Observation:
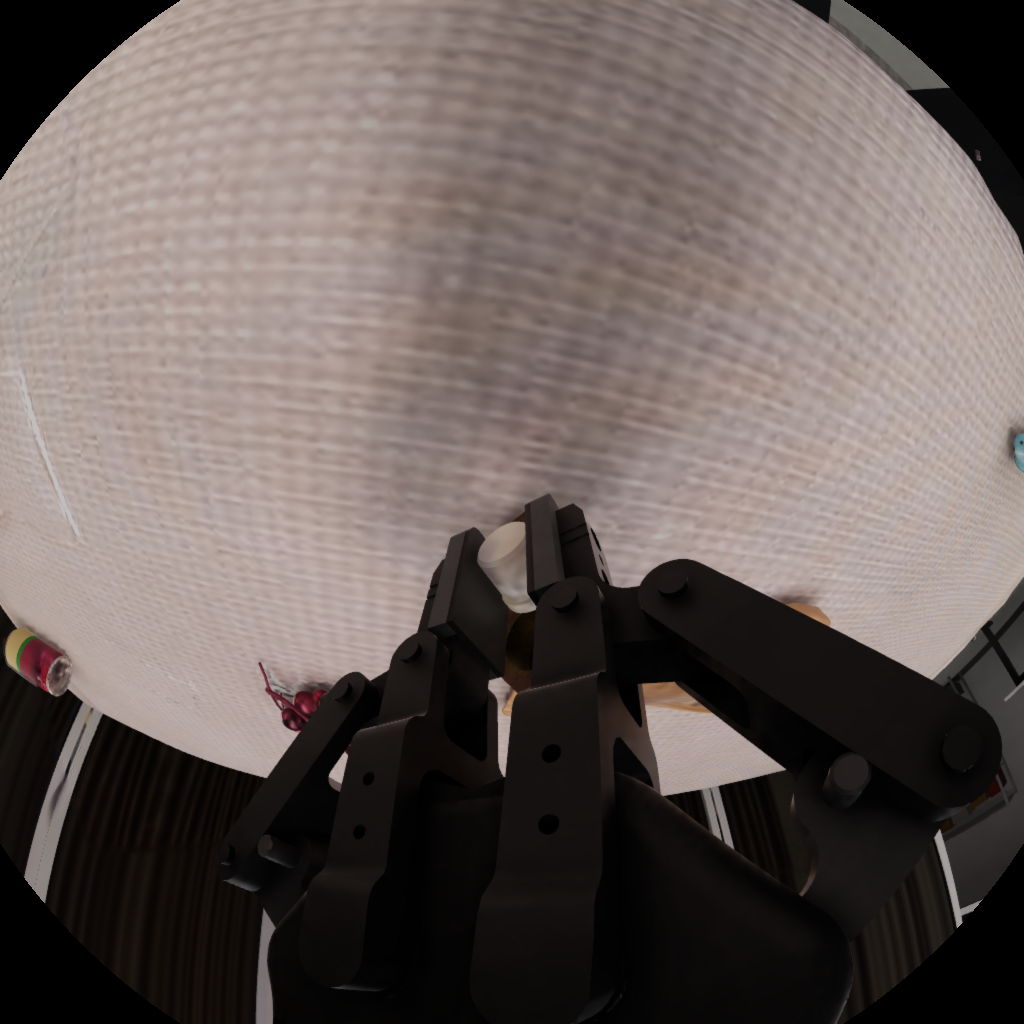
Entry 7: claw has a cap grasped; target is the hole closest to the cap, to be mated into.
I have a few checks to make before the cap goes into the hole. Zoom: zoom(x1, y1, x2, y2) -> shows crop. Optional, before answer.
zoom(410, 490, 640, 720)
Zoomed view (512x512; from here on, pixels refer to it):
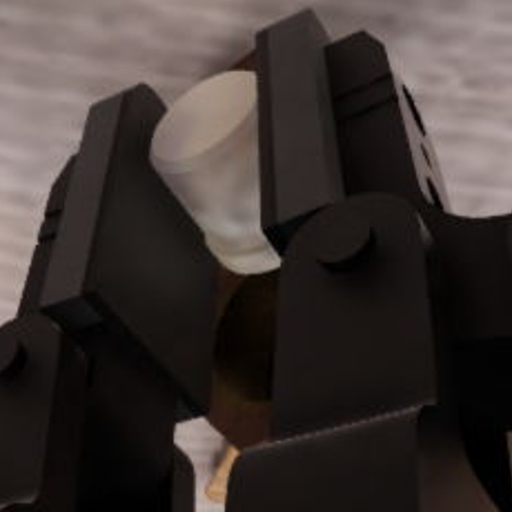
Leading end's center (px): (277, 221)
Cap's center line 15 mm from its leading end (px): (219, 134)
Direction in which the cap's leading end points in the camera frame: [0.48, 0.76, 0.44]
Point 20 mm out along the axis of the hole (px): (171, 256)
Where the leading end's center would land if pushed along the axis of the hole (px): (332, 263)
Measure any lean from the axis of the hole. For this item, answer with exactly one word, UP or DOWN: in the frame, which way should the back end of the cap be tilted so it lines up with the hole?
DOWN
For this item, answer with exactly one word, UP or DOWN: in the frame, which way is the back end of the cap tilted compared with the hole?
UP
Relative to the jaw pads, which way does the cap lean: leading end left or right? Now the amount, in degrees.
0 degrees
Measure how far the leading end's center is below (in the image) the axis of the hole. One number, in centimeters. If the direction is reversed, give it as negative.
-1.1
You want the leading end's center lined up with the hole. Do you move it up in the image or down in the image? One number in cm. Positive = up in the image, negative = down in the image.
-1.1
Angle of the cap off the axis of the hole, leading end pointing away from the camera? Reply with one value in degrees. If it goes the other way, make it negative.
1
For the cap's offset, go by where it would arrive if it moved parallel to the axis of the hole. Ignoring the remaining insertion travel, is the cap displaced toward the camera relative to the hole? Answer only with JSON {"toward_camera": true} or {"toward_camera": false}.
{"toward_camera": true}
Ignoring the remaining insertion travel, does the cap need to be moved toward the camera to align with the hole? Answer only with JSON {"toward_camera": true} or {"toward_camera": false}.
{"toward_camera": false}
